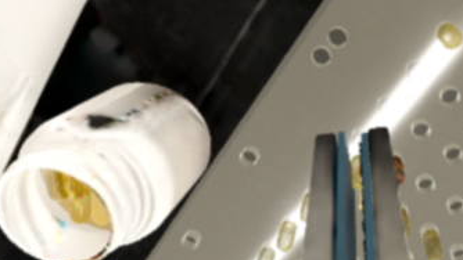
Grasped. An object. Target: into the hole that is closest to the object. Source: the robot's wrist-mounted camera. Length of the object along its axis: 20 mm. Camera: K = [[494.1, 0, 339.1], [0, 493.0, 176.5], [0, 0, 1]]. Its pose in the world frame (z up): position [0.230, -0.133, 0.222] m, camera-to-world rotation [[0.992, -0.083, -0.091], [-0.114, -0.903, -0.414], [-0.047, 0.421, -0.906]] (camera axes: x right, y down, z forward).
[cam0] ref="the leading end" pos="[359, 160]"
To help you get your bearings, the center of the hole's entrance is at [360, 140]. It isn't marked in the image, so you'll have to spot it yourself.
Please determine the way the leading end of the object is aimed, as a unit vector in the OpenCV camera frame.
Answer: [0.05, -0.40, 0.92]
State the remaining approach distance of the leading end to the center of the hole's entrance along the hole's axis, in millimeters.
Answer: 13 mm
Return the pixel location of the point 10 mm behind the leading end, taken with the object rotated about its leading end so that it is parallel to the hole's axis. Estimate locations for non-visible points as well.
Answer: [358, 172]
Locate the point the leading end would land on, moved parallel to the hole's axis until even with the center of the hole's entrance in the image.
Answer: [359, 146]
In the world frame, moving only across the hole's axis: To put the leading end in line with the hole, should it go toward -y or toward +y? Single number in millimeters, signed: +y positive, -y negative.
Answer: 2
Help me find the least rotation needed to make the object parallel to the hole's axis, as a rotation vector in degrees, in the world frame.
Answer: [2, 0, 0]
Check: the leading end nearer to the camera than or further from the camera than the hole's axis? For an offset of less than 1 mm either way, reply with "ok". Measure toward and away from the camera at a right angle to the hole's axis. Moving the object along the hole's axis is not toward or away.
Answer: Further
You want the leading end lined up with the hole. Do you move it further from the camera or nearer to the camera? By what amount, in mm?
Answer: 2 mm nearer
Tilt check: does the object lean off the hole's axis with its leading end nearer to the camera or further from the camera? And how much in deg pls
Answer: 2 degrees further
